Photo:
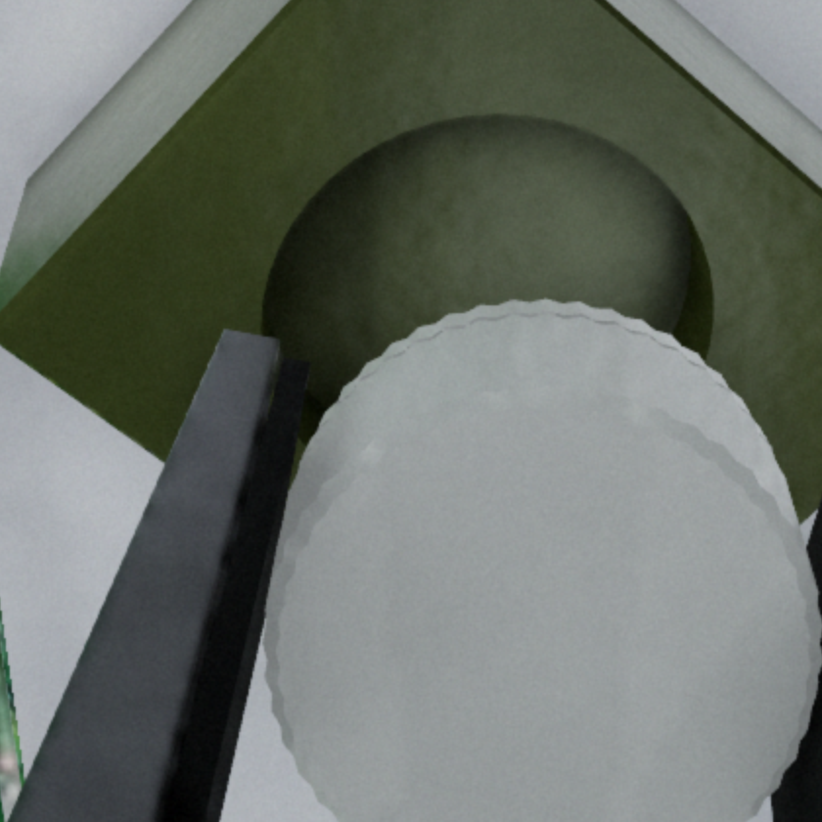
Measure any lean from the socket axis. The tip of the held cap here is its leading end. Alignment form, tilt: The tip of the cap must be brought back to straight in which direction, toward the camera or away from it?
The tip must be brought back 9.7° toward the camera.
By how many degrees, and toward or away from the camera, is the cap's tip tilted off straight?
9.7 degrees, away from the camera.
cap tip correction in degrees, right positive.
-4.1
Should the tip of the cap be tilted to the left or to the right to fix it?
The tip should be tilted to the left.
